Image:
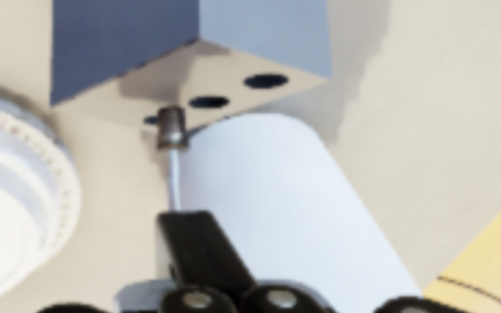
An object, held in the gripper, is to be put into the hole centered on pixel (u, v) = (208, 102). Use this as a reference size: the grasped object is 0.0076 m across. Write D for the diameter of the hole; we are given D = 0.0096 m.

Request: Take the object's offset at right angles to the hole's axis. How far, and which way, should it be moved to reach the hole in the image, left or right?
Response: 8.6 mm right
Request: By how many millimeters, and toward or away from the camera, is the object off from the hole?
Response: 3.7 mm toward the camera.
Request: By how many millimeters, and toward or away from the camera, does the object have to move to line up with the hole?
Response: 3.7 mm away from the camera.
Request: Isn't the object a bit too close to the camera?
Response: Yes
